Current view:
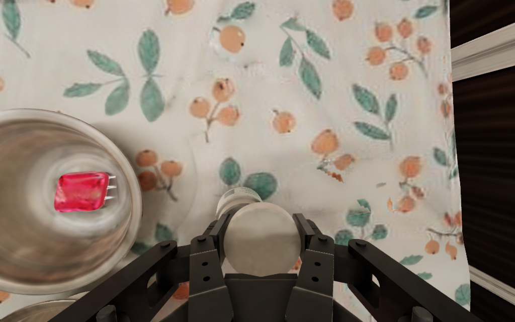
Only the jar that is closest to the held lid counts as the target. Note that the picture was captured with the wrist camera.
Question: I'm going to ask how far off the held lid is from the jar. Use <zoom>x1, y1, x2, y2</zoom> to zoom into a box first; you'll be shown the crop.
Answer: <zoom>190, 150, 340, 300</zoom>
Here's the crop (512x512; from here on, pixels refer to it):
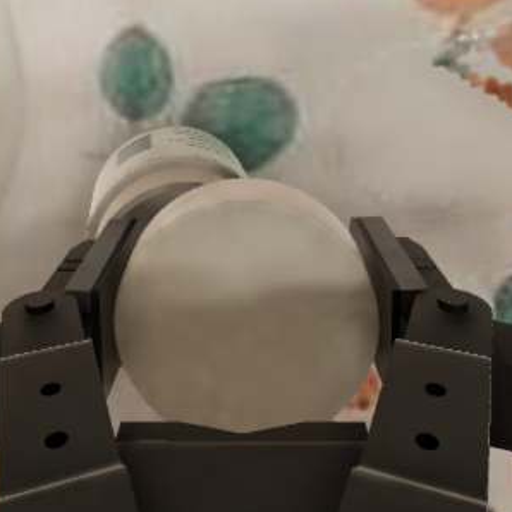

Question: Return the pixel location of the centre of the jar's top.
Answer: (182, 269)

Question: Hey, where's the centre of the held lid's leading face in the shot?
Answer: (246, 294)

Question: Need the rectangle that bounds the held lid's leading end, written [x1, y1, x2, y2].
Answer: [125, 177, 368, 406]

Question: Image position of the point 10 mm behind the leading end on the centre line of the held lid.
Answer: (245, 321)

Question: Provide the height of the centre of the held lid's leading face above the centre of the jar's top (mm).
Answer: 19.4 mm

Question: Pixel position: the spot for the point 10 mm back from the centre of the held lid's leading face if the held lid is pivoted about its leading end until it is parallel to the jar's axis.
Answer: (254, 320)

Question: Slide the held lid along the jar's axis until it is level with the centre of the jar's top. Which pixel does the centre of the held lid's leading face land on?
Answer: (232, 254)

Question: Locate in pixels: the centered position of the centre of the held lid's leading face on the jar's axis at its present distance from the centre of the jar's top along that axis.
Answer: (189, 312)

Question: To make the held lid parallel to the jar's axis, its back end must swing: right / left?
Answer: right
